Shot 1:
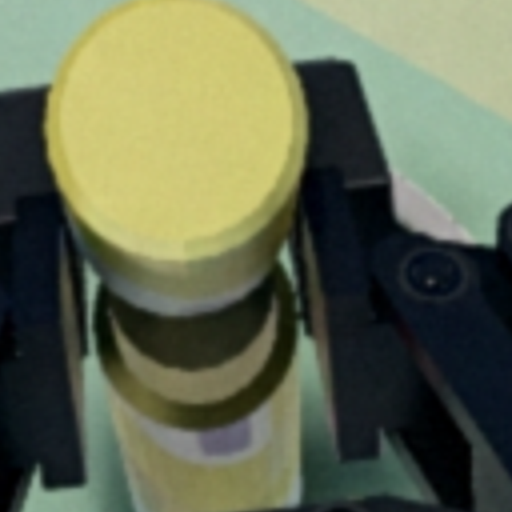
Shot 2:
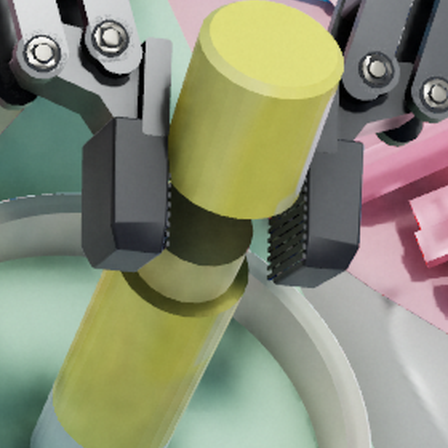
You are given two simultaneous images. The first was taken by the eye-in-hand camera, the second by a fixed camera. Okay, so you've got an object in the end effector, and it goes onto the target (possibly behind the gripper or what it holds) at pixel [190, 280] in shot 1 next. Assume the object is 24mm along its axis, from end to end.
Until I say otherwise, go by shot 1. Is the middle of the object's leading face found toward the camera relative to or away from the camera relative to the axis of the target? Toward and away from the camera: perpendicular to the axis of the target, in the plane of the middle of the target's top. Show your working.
Shot 1: leading end at [179, 189], target at [190, 280]
Shot 2: leading end at [231, 169], target at [200, 221]
Let g be the gap along the axis, d the offset away from shot 1's camera, and s the offset to the right in shot 1
s ≈ 0.1 mm
In shot 1 it looks 7.4 mm out along the axis: 0.34 g + 0.94 d = 7.4
In shot 2 it looks 8.7 mm out along the axis: 0.65 g - 0.69 d - 0.32 s = 8.7
Solving: g = 15.7 mm, d = 2.2 mm
Answer: Away
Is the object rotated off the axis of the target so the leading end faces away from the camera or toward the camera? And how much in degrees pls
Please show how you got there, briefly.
If it were straight, the object would be seen about 23° from end-on
It's seen about 13° from end-on
Its tail end leans 23 - 13 = 10° toward the camera, so its leading end points away from the camera
Answer: Away, 10 degrees
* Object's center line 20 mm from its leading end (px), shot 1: [176, 129]
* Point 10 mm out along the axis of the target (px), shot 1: [185, 239]
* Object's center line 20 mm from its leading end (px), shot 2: [267, 64]
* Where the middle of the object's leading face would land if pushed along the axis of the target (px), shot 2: [201, 233]
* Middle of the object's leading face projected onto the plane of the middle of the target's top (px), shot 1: [188, 256]
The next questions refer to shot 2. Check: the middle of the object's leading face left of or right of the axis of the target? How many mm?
Right, 0.9 mm
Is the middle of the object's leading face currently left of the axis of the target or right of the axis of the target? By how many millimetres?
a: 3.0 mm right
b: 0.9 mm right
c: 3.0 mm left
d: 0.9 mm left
b
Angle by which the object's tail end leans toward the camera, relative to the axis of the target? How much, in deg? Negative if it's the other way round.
-8
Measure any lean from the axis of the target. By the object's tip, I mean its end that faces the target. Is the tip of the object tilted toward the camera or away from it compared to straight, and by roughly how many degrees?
Toward the camera, 8°
